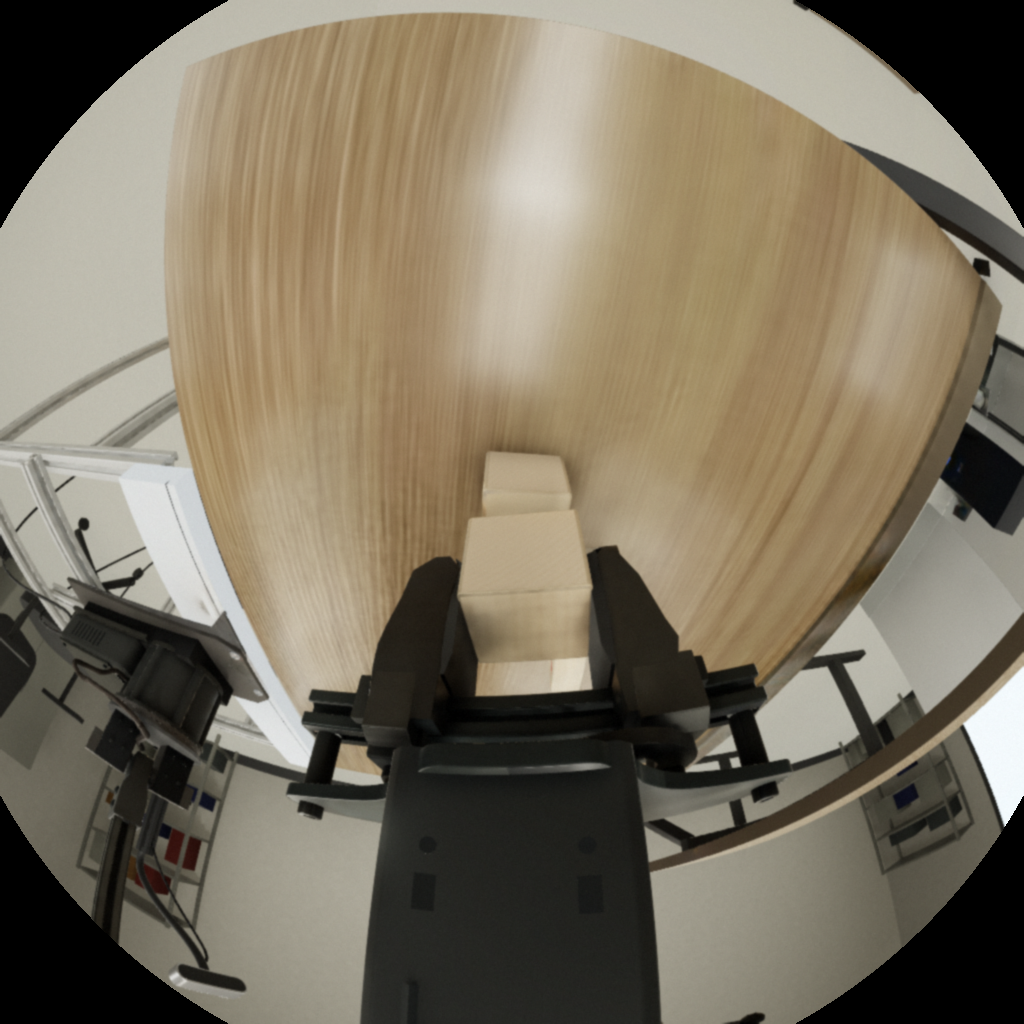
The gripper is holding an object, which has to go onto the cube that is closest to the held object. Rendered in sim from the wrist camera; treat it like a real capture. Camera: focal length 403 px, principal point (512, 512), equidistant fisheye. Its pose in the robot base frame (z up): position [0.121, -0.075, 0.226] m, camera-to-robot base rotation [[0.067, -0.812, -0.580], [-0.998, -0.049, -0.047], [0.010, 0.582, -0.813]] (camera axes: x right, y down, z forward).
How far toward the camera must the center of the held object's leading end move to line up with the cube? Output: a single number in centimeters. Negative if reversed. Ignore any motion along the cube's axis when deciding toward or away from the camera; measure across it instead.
-0.92
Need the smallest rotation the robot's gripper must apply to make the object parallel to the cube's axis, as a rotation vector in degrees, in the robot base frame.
[1, 0, 0]
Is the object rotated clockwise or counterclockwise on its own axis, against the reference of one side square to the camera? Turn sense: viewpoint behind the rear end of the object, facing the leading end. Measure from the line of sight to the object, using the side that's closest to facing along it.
Counterclockwise
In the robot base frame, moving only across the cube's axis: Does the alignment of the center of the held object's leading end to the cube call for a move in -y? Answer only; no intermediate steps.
Yes
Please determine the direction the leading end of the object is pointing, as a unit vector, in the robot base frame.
[0.00, -0.01, -1.00]
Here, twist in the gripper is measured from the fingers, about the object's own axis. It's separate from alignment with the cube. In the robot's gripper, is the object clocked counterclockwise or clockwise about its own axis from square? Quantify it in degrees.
0°
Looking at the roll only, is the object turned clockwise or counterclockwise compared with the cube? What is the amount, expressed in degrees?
Counterclockwise, 10°
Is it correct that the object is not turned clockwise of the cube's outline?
Yes
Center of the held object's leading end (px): (527, 553)
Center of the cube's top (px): (524, 526)
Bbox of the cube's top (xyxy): [480, 489, 573, 557]
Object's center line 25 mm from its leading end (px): (529, 617)
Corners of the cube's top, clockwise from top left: (482, 489), (573, 494), (561, 557), (480, 554)
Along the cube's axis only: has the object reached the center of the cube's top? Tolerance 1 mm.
No
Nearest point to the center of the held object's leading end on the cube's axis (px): (527, 574)
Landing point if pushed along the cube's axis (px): (524, 505)
